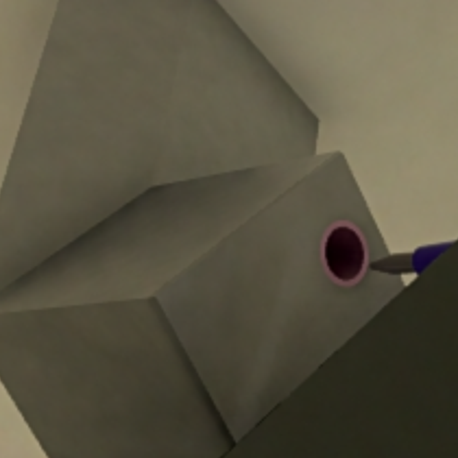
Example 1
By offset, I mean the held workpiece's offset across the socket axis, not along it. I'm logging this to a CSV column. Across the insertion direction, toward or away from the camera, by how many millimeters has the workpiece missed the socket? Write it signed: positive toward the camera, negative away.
6
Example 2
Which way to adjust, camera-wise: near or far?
Far.
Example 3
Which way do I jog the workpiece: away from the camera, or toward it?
away
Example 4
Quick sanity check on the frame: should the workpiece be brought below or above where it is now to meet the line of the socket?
Above
